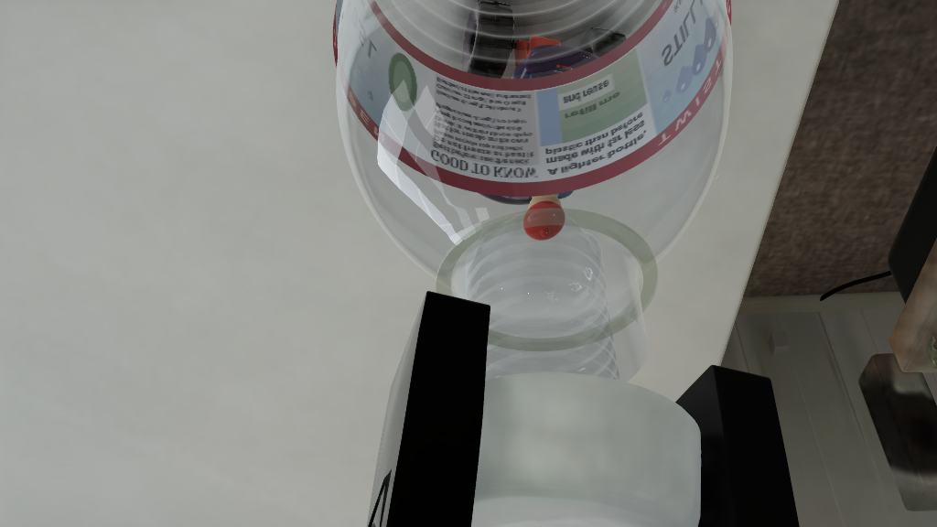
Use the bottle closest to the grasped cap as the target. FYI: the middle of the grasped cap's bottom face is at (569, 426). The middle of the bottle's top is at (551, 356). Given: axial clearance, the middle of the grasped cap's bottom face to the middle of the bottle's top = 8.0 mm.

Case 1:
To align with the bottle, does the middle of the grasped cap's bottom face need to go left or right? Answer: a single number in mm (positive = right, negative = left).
-1

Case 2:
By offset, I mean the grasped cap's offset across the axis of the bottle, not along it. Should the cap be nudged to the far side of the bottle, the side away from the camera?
No

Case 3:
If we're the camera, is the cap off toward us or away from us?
away from us

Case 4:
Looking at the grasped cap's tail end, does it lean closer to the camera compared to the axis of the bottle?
No

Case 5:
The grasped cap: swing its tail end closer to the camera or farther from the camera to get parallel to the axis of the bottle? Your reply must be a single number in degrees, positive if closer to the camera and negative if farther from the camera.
7

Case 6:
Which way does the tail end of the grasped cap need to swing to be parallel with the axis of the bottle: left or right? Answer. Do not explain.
Right
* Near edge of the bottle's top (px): (546, 297)
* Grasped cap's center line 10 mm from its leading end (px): (564, 514)
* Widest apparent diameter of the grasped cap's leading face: 256 px
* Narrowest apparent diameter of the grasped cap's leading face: 97 px
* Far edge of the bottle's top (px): (556, 405)
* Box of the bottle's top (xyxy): [457, 298, 649, 405]
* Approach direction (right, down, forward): [0.00, -0.76, 0.65]
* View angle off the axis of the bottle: 56°
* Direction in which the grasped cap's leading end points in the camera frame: [0.13, -0.83, 0.54]
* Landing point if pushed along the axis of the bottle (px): (563, 366)
